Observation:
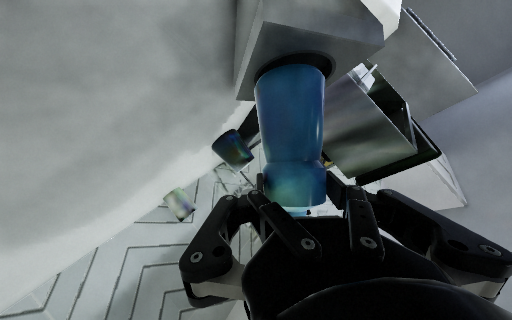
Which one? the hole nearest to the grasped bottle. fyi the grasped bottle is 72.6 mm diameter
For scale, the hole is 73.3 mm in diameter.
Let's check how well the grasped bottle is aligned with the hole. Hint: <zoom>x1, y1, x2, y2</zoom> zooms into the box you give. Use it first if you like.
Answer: <zoom>170, 0, 430, 260</zoom>
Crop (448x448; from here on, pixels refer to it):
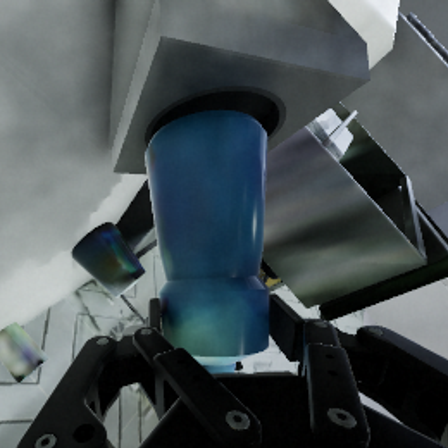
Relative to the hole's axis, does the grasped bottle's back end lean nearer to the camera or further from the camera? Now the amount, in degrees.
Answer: 0°
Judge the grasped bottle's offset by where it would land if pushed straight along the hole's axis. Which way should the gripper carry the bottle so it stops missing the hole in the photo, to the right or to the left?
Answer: It should carry it to the right.
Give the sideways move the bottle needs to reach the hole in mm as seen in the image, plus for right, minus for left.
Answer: +5 mm
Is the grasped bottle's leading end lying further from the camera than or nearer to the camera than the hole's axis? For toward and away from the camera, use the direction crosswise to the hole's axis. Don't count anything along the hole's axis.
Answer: Further
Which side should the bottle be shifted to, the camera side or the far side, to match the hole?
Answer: The camera side, 5 mm.
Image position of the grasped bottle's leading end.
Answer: (203, 144)
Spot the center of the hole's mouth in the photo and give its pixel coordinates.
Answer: (211, 135)
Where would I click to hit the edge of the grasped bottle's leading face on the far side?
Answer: (205, 167)
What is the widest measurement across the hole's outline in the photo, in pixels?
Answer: 132 px
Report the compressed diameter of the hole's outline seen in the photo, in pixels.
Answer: 67 px
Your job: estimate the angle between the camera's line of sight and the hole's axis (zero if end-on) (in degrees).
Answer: 62°
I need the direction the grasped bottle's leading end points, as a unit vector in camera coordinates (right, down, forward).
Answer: [-0.05, -1.00, 0.03]
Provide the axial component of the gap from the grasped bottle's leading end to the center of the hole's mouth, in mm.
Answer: 2 mm
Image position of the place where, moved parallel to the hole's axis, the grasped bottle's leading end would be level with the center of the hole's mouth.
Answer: (202, 141)
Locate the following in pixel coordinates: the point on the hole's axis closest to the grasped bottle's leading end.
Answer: (211, 138)
